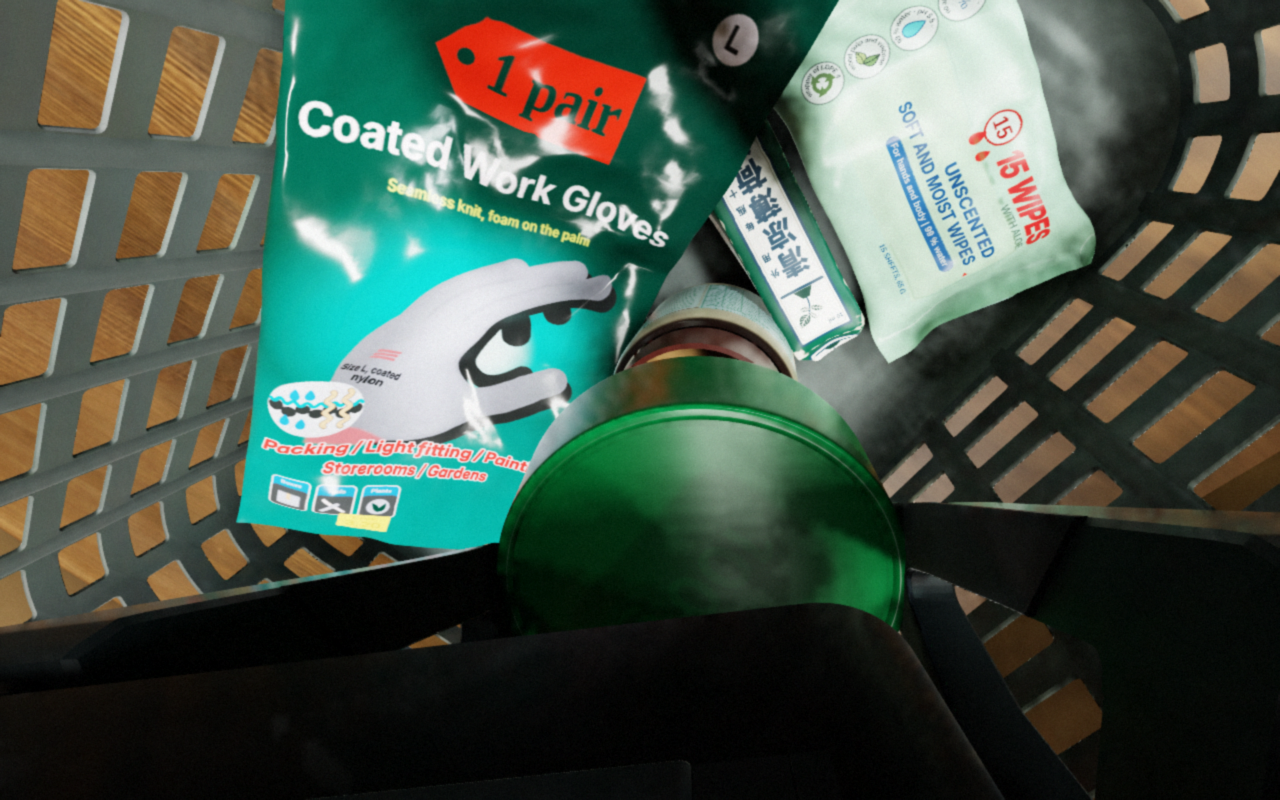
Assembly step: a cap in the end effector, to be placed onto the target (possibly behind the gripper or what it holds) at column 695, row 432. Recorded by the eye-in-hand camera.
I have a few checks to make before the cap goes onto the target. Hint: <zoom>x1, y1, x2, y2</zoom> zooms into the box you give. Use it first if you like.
<zoom>440, 80, 1140, 780</zoom>
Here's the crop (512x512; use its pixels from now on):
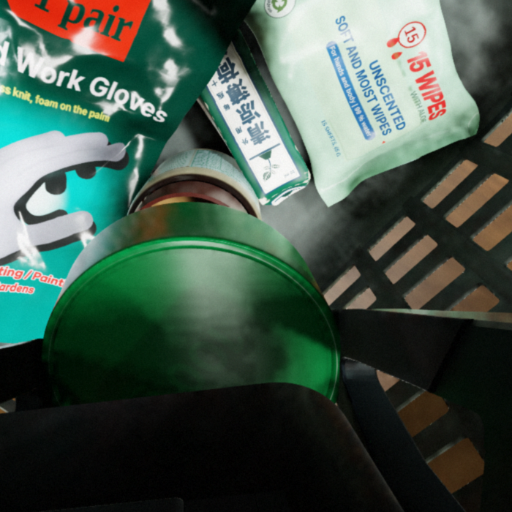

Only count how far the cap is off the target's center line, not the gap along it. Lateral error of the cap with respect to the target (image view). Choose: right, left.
Right

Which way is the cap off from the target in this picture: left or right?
right

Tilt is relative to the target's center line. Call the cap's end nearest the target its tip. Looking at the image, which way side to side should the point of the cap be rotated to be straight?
Right

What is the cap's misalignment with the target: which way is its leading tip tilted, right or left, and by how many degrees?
Left, 7 degrees

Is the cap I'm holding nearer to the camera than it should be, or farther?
It's nearer than it should be.

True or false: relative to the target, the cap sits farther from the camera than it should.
False

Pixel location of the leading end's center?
(187, 323)

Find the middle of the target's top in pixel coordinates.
(187, 257)

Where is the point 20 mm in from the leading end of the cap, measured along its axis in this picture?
(189, 374)

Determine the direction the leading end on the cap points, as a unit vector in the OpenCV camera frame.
[0.07, -0.38, 0.92]

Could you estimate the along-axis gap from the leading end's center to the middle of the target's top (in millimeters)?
76.6 mm

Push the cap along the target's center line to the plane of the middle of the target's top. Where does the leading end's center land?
(205, 223)
